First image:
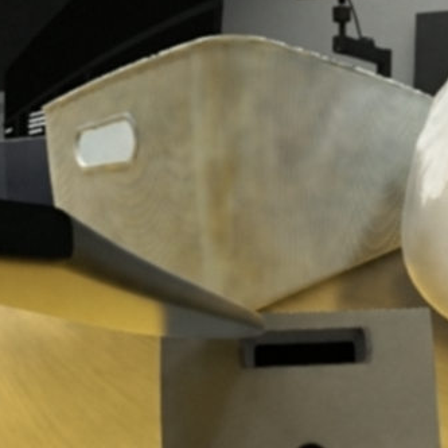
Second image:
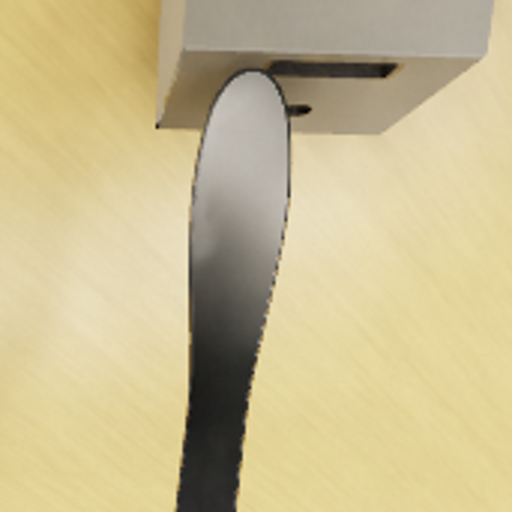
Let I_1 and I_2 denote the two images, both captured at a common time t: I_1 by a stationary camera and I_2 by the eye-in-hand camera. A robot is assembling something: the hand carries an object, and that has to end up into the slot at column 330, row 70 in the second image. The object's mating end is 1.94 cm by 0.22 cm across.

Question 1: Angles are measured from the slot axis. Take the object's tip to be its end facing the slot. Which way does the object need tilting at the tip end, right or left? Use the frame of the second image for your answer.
Left
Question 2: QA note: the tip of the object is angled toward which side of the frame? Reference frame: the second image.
Right
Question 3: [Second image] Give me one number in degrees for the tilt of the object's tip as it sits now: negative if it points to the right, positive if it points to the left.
-2°
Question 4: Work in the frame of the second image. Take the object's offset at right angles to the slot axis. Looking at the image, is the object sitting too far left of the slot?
Yes
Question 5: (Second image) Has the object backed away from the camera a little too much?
No
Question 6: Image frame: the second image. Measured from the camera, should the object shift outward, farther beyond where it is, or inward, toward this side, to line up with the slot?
Outward
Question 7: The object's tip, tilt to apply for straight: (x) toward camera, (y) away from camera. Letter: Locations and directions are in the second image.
y
